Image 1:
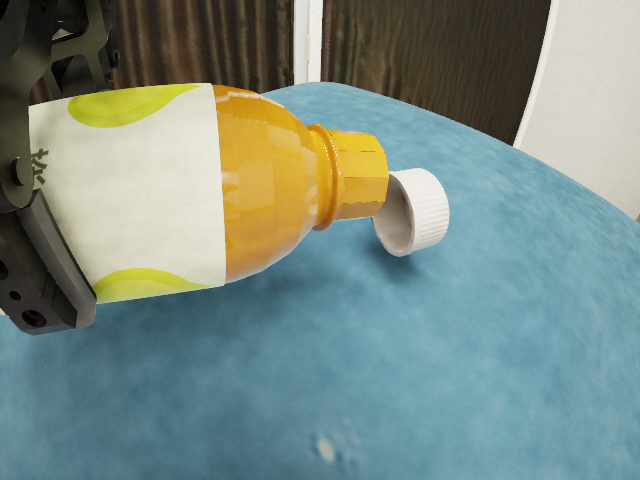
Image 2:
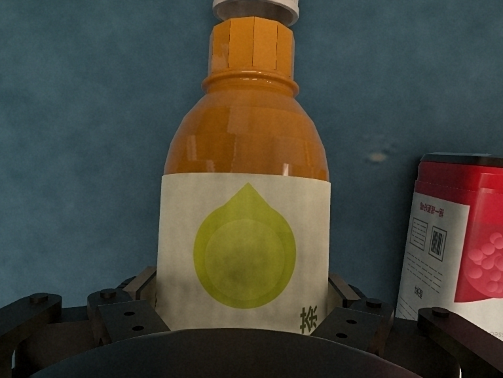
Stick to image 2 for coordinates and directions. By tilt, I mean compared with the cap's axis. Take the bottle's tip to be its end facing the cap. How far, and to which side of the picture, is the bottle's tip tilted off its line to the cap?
2° to the left
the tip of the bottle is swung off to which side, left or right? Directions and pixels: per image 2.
left
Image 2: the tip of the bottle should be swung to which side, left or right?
right
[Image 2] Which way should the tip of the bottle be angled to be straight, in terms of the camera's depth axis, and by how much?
Toward the camera, 10°
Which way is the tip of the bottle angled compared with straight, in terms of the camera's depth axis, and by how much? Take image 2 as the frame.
Away from the camera, 10°
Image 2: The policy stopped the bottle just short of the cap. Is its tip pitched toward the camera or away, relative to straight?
Its tip is pitched away from the camera.
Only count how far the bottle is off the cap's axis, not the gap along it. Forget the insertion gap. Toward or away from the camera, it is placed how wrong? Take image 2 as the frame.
Too much toward the camera
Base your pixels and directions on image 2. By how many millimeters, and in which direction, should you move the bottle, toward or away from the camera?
25 mm away from the camera
